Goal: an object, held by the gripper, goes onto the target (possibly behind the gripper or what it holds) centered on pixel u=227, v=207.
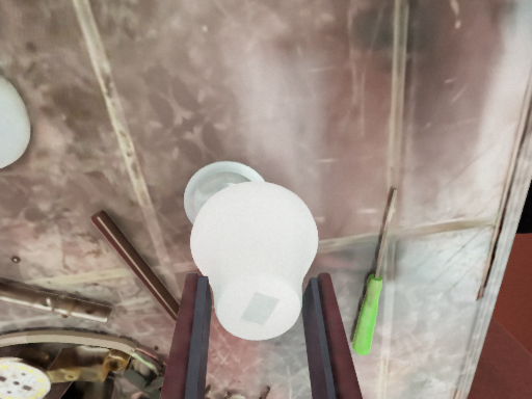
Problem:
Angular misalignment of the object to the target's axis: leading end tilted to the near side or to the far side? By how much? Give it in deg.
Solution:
near side, 1°
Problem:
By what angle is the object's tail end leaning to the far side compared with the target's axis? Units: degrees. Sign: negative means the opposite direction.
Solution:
1
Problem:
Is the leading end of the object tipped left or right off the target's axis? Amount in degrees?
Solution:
left, 1°
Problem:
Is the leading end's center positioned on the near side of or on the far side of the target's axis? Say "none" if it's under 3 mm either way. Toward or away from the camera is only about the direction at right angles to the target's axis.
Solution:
none
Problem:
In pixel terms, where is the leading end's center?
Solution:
(254, 236)
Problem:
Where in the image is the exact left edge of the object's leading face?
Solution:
(193, 234)
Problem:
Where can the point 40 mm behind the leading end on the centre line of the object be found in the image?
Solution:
(258, 295)
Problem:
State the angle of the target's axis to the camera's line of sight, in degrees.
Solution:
25°
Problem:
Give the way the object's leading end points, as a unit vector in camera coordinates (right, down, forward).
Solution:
[-0.07, -0.42, 0.91]
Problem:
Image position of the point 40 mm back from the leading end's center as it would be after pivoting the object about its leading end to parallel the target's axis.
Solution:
(257, 293)
